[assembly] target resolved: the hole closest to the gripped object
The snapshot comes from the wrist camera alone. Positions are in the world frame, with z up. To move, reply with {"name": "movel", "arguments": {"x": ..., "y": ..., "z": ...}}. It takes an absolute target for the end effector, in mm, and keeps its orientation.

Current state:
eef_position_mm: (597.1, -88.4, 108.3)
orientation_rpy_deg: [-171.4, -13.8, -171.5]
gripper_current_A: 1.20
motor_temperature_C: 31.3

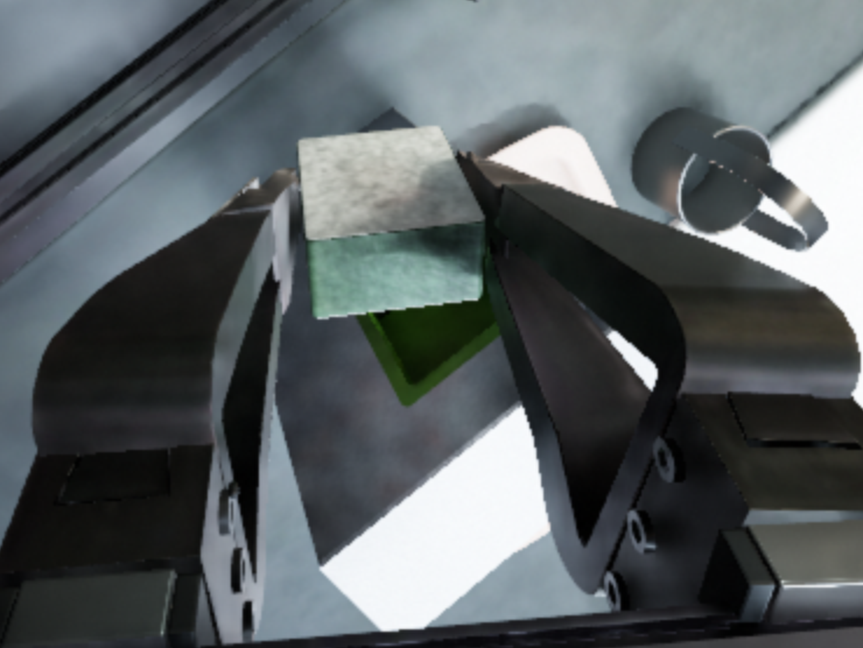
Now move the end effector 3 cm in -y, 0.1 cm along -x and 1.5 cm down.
{"name": "movel", "arguments": {"x": 596.1, "y": -118.4, "z": 93.3}}
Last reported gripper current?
1.20 A
